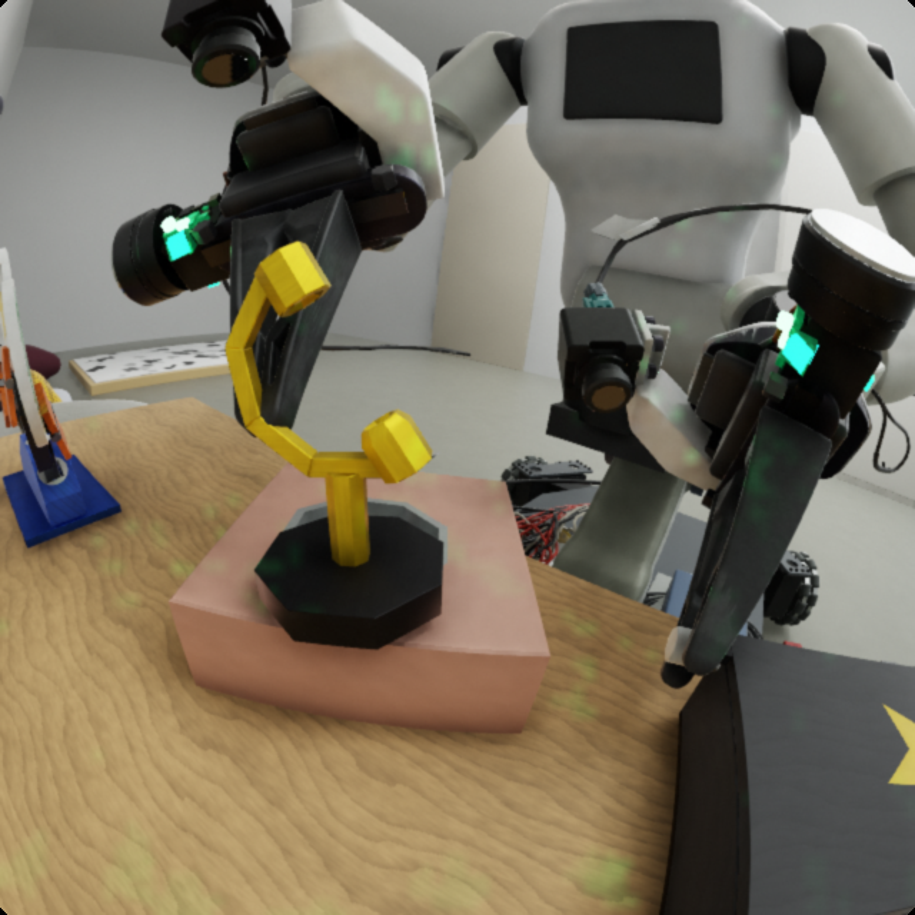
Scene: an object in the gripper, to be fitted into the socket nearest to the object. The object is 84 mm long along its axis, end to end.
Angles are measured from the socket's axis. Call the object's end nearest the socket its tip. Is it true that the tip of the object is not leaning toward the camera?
No
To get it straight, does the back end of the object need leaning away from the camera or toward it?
Toward the camera
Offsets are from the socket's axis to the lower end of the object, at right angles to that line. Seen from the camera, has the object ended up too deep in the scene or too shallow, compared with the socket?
Too shallow
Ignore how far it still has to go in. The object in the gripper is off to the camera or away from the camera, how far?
To the camera, 30 mm.
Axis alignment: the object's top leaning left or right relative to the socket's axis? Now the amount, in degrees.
5° left
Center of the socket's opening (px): [365, 534]
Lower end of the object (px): [354, 588]
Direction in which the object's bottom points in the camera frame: [-0.04, 0.94, 0.34]
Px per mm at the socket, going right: 3.1
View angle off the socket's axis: 59°
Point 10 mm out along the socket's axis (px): [366, 507]
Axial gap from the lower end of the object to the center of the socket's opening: 2 mm
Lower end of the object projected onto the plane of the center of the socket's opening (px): [354, 593]
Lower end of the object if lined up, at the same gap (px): [365, 530]
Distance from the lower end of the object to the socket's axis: 31 mm
